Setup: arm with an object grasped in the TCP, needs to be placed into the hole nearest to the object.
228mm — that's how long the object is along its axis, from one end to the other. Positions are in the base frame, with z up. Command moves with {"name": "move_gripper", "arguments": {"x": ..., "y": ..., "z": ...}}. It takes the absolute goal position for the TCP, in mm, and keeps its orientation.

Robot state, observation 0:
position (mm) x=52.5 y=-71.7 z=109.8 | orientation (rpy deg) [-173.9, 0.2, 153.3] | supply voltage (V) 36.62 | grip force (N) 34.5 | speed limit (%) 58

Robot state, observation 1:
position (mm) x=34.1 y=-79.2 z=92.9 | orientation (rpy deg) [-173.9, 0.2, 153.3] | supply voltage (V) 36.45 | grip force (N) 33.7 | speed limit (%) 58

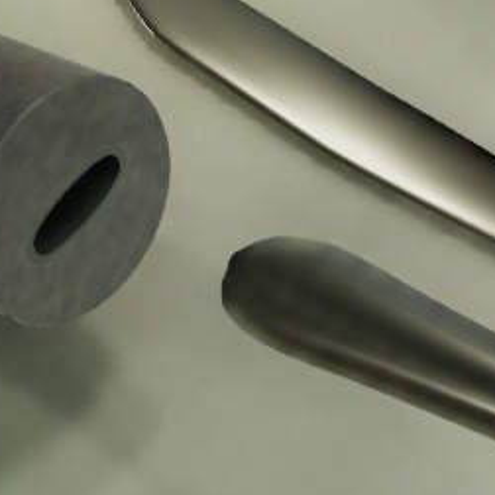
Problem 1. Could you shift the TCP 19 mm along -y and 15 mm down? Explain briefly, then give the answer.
Now at x=34.1 y=-79.2 z=92.9
Move by x=0.0 y=-19.0 z=-15.0
x: 34.1 + 0.0 = 34.1
y: -79.2 - 19.0 = -98.2
z: 92.9 - 15.0 = 77.9
Answer: {"name": "move_gripper", "arguments": {"x": 34.1, "y": -98.2, "z": 77.9}}

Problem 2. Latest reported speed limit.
58%
